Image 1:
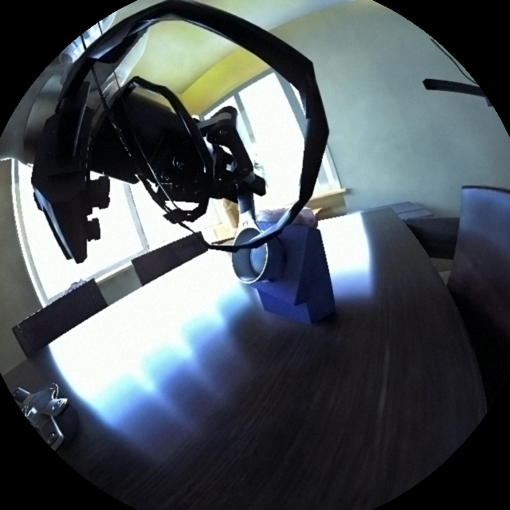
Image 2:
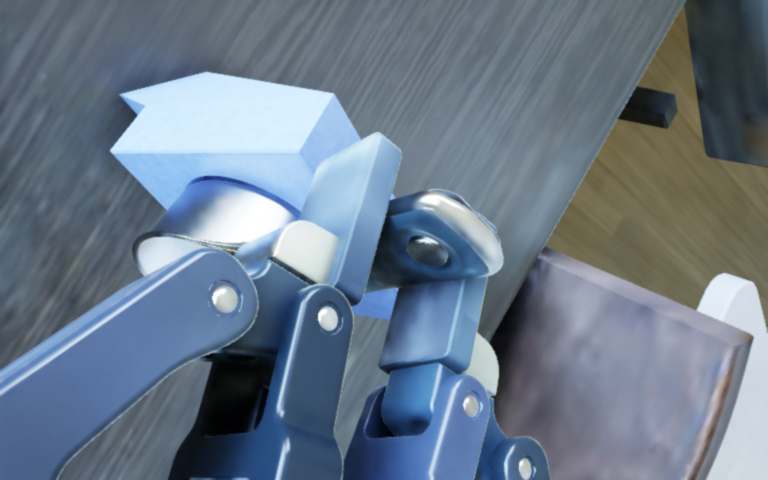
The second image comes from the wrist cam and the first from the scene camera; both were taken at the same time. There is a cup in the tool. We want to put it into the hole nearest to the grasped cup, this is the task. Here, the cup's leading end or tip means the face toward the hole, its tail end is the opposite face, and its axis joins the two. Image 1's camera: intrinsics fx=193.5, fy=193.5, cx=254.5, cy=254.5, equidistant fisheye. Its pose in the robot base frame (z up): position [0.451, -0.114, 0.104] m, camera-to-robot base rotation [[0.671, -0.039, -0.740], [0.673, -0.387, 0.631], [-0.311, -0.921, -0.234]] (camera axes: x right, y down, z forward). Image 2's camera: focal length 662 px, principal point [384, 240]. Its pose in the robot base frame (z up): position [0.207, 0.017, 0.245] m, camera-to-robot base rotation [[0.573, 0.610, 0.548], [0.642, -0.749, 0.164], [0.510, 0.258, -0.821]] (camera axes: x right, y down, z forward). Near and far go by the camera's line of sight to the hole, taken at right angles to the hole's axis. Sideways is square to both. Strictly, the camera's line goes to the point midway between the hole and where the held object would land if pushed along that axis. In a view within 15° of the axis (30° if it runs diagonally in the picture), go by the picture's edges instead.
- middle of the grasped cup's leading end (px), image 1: [264, 256]
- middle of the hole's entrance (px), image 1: [267, 258]
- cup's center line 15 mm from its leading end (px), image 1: [254, 255]
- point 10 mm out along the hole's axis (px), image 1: [260, 258]
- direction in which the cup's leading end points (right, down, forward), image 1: [0.75, 0.06, 0.66]
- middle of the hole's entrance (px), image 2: [261, 233]
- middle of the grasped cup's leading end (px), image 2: [258, 234]
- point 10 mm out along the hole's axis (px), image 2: [246, 257]
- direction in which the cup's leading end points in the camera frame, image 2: [0.36, -0.77, 0.52]
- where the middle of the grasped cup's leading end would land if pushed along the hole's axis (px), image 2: [261, 228]
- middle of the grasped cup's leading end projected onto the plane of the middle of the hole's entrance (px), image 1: [265, 256]
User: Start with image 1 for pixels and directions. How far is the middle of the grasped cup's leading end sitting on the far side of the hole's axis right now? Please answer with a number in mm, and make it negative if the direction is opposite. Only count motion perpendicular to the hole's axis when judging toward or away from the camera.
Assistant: +2
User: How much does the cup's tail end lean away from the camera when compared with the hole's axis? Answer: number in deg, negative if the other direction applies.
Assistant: +1.1
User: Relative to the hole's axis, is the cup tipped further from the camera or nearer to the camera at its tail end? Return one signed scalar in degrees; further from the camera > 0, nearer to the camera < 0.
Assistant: +1.1
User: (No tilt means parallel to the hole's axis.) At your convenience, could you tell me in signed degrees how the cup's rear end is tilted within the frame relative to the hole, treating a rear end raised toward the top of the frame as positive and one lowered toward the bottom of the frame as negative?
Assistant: +2.2°
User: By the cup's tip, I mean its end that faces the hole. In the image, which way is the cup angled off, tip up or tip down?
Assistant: Tip down
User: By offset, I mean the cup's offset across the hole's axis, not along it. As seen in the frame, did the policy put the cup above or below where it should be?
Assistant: Above
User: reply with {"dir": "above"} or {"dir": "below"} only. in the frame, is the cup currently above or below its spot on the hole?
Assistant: {"dir": "above"}
